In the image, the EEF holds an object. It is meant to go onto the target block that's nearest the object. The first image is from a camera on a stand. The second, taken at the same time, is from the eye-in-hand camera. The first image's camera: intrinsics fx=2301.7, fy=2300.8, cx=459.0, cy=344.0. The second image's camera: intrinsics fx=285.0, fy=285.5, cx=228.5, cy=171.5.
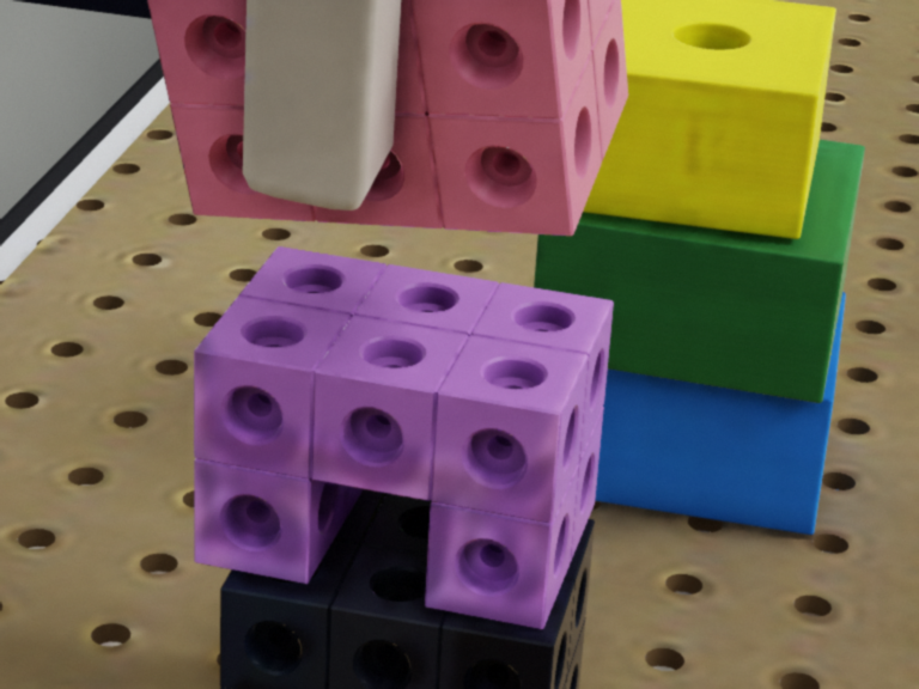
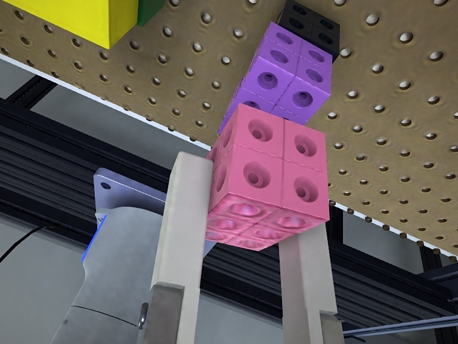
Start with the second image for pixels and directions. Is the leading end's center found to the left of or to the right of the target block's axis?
left

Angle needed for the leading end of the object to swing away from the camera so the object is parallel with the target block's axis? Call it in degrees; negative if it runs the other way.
+9.6

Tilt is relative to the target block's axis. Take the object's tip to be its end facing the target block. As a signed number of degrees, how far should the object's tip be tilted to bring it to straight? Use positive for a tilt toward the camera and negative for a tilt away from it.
-9.6°

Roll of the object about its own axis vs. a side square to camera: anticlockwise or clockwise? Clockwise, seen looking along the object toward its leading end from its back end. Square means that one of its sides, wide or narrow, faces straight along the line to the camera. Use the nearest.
clockwise
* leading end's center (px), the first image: (415, 155)
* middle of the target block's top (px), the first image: (410, 323)
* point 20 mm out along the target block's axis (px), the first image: (415, 210)
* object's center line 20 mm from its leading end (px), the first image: (399, 42)
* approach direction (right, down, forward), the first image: [-0.05, 0.88, 0.46]
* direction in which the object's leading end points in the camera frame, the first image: [0.11, 0.80, 0.59]
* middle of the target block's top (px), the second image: (266, 116)
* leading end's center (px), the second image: (253, 152)
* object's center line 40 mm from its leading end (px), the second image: (246, 229)
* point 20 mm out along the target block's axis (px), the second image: (260, 140)
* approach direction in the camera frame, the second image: [0.25, -0.74, 0.62]
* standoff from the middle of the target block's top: 28.8 mm
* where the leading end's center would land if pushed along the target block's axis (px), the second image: (263, 116)
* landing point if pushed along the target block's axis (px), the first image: (407, 318)
